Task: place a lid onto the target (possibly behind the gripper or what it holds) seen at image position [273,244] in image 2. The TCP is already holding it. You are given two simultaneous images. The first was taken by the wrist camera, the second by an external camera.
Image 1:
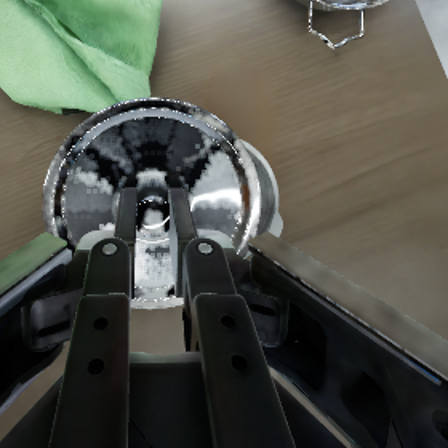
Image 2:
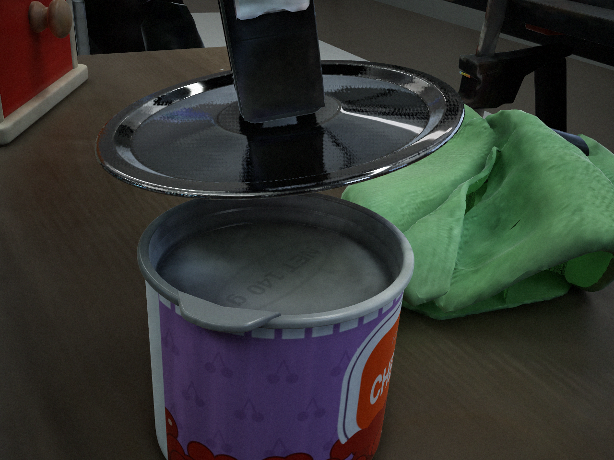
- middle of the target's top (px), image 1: [219, 202]
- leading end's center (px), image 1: [152, 203]
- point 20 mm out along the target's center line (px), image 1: [228, 216]
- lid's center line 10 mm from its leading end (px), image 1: [153, 215]
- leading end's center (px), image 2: [279, 121]
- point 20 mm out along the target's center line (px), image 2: [276, 166]
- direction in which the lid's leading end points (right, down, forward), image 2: [0.09, 0.87, 0.49]
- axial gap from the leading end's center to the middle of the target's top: 19 mm
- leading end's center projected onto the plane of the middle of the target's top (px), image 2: [276, 186]
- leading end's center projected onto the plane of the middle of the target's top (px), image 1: [152, 190]
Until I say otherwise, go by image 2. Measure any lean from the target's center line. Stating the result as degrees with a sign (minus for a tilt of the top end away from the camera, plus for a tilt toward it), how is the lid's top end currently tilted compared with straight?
+2°
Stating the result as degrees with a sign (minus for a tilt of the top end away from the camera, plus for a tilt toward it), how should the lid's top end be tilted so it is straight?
-2°
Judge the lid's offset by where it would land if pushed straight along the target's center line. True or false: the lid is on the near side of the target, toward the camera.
False
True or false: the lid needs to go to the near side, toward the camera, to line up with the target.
True
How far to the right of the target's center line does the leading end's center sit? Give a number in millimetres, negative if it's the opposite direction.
0
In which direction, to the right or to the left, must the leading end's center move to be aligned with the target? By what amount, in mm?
0 mm
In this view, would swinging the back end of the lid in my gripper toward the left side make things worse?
Yes
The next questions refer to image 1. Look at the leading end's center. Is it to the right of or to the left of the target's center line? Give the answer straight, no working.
left
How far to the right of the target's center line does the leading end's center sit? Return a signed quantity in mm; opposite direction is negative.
-31
